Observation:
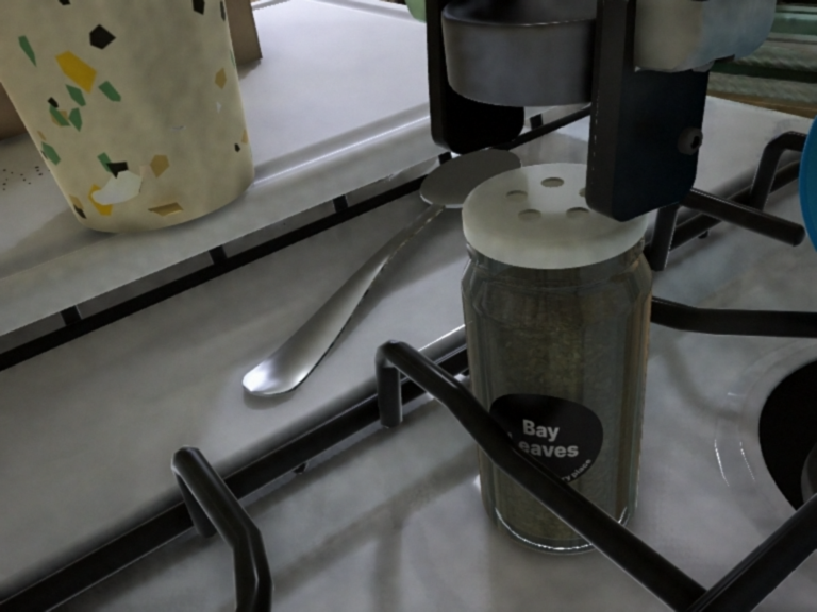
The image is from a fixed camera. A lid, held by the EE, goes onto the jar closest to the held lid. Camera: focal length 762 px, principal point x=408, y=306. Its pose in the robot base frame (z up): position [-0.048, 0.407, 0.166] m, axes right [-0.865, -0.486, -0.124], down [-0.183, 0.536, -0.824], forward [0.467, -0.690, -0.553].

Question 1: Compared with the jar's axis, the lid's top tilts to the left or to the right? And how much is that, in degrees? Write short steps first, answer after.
Lower end at x=559, y=69
10 mm back along its center line: x=558, y=16
If it were straight, that would be at x=558, y=16
The difference has a component of 0.7 px to the left
At about 5.44 px/mm, that's 0.7 / 5.44 = 0.1 mm
Its top leans asin(0.1 / 10) = 1° that way, so its lower end points to the right
So: left, 1°
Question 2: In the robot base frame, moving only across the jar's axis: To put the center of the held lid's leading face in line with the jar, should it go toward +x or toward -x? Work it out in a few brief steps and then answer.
Move to the right ≈ -1.8 mm, along [-0.94, -0.35, 0.00]
Move further from the camera ≈ -1.4 mm, along [0.35, -0.94, 0.00]
x: -1.8 × -0.94 + -1.4 × 0.35 = 1.2 mm
So: +x
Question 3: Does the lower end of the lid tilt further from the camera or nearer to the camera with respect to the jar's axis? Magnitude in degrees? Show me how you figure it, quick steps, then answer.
Lower end at x=559, y=69
10 mm back along its center line: x=558, y=16
If it were straight, that would be at x=558, y=16
The difference has a component of 0.2 px further from the camera
At about 1.37 px/mm, that's 0.2 / 1.37 = 0.1 mm
Its top leans asin(0.1 / 10) = 1° that way, so its lower end points nearer to the camera
So: nearer, 1°
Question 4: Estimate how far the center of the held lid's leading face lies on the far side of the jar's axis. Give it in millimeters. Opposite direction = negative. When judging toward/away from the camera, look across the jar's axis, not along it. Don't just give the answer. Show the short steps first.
Lower end at x=559, y=69, jar at x=553, y=198
Gap along the axis ≈ 27.2 mm
Pushed straight on, it lands at x=561, y=195
Its miss has a component of 3.0 px further from the camera
Scale that way ≈ 2.1 px/mm
Offset = 3.0 / 2.1 = 1.4 mm
So: 1.4
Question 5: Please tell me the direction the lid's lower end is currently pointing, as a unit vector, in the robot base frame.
[-0.02, 0.01, -1.00]
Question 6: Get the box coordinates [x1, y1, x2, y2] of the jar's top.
[463, 161, 648, 244]
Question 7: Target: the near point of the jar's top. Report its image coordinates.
x=553, y=245
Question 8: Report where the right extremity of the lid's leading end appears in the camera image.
x=676, y=59
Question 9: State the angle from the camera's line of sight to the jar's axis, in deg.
63°
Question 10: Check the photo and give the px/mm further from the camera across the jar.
2.1
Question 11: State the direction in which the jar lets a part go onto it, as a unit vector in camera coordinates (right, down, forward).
[0.12, 0.82, 0.55]
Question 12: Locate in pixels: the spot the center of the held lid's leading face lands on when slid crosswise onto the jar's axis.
x=550, y=72
